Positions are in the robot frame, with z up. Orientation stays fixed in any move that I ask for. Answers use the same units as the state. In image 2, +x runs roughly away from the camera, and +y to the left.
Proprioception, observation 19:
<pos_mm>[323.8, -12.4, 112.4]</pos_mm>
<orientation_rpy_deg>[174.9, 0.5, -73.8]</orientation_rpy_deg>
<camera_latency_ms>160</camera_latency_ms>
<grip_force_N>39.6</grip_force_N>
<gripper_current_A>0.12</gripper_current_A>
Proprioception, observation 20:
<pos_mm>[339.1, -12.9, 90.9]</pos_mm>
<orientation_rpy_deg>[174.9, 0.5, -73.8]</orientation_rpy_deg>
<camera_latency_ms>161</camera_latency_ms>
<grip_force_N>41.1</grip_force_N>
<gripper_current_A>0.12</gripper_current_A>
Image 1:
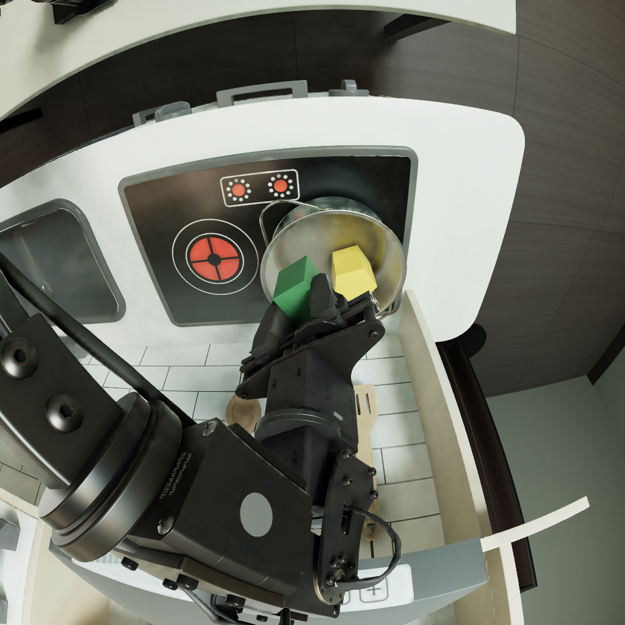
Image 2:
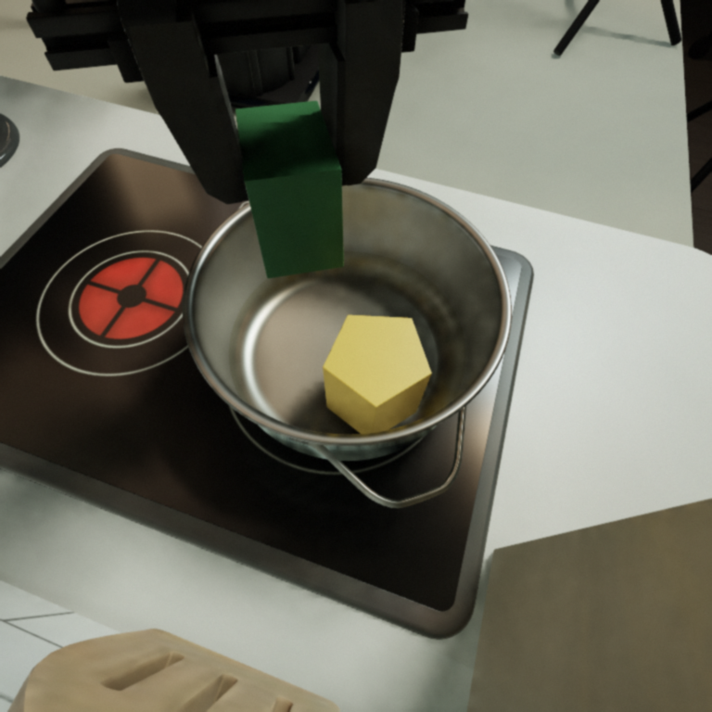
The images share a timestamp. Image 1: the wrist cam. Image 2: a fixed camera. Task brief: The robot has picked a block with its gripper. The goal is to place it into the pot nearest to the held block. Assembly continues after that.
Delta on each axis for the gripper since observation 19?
[15.3, -0.5, -21.5]

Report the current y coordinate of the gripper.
-12.9 mm

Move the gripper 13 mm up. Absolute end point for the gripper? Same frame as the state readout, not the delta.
[339.1, -12.9, 103.9]
